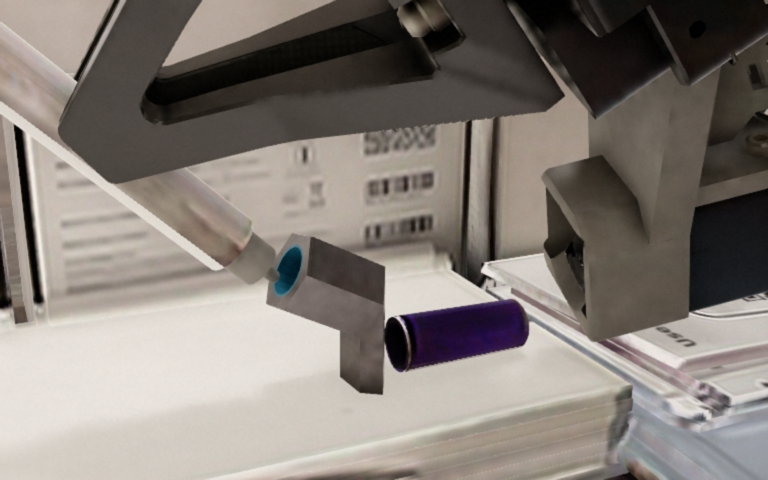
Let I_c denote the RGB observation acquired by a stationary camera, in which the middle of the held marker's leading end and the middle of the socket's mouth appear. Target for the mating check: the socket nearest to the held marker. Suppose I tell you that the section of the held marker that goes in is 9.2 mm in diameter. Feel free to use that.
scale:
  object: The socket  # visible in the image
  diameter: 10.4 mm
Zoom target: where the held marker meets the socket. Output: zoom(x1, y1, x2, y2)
zoom(120, 160, 350, 390)
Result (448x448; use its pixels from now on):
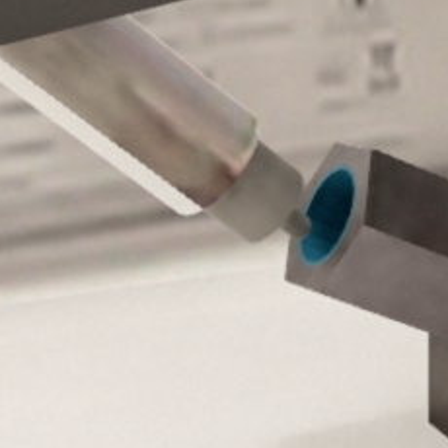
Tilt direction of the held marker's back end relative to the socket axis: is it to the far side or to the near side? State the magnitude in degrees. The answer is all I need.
Near side, 3°
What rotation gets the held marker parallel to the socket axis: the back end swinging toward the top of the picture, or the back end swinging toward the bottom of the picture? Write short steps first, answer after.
Leading end at [307, 233]
30 mm back along its center line: [93, 69]
If it were straight, that would be at [50, 136]
The difference has a component of 77.5 px toward the top of the picture
At about 10.09 px/mm, that's 77.5 / 10.09 = 7.7 mm
Its back end leans asin(7.7 / 30) = 15° that way, so its leading end points toward the bottom of the picture
So: Down
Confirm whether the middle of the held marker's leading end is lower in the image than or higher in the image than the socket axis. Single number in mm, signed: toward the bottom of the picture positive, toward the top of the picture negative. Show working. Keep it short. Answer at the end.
Leading end at [307, 233], socket at [327, 215]
Gap along the axis ≈ 0.6 mm
Pushed straight in, it lands at [312, 235]
Its miss has a component of 23.5 px toward the bottom of the picture
Scale that way ≈ 9.33 px/mm
Offset = 23.5 / 9.33 = 2.5 mm
So: 2.5
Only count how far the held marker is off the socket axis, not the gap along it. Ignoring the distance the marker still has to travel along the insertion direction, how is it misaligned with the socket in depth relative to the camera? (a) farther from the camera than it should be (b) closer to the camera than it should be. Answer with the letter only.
a
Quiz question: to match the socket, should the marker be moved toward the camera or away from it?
Toward it
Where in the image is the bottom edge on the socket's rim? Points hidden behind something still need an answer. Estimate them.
[309, 261]
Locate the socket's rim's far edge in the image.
[307, 208]
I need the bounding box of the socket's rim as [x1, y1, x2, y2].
[301, 169, 353, 262]
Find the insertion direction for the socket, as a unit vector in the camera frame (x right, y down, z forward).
[0.80, 0.34, 0.50]
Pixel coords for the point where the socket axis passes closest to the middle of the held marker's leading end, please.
[322, 213]
